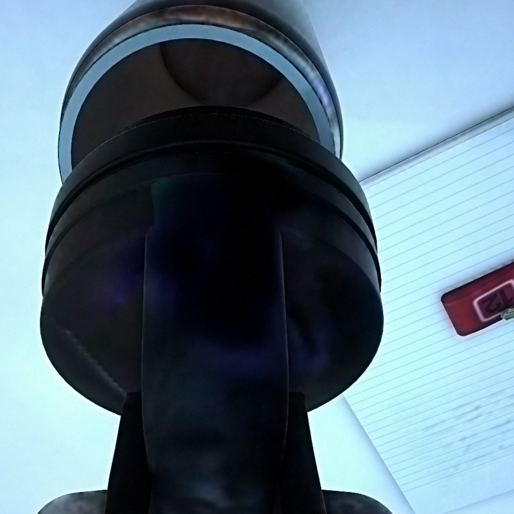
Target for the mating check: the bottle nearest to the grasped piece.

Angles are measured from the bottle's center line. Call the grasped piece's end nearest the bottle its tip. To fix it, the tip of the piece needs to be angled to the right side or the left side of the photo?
It needs to be angled to the right side.
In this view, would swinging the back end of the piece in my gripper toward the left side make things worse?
No
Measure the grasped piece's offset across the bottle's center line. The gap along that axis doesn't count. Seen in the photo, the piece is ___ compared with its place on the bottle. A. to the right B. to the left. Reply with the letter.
A
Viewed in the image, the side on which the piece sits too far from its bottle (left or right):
Right
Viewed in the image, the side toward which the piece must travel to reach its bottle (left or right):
Left
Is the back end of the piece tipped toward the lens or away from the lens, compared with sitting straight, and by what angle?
Away from the lens, 18°
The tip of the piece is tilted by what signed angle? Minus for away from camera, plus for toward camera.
+18°
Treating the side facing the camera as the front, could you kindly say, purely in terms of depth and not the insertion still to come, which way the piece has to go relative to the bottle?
Toward the front
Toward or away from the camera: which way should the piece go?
Toward the camera
